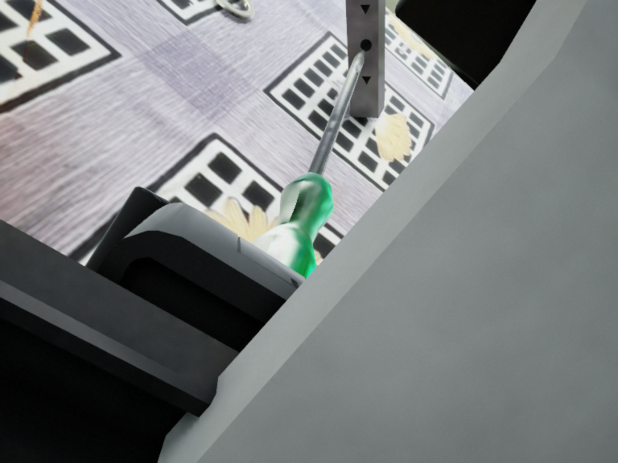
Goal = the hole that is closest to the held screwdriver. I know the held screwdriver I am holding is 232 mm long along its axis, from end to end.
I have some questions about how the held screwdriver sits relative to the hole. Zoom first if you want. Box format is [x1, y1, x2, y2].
[320, 10, 420, 110]
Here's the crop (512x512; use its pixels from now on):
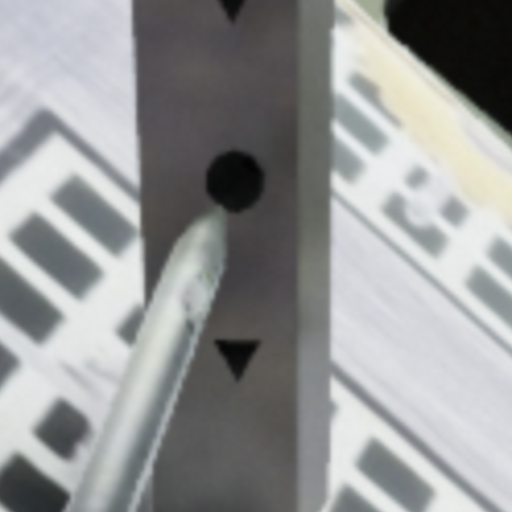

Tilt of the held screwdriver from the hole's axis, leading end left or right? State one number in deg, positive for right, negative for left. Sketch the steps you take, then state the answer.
Leading end at [215, 213]
50 mm back along its center line: [143, 379]
If it were straight, that would be at [96, 353]
The difference has a component of 48.2 px right
At about 9.17 px/mm, that's 48.2 / 9.17 = 5.3 mm
Its rear end leans asin(5.3 / 50) = 6° that way, so its leading end points left
Final answer: -6

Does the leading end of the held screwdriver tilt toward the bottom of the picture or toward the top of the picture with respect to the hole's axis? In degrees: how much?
Up, 3°

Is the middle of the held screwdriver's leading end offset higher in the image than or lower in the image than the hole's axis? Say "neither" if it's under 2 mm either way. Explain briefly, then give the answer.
Leading end at [215, 213], hole at [234, 181]
Gap along the axis ≈ 4.3 mm
Pushed straight in, it lands at [224, 203]
Its miss has a component of 22.6 px toward the bottom of the picture
Scale that way ≈ 8.43 px/mm
Offset = 22.6 / 8.43 = 2.7 mm
Final answer: Lower
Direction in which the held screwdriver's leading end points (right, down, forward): [0.24, -0.65, 0.72]
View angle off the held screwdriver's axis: 21°
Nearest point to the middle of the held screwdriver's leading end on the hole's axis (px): [225, 191]
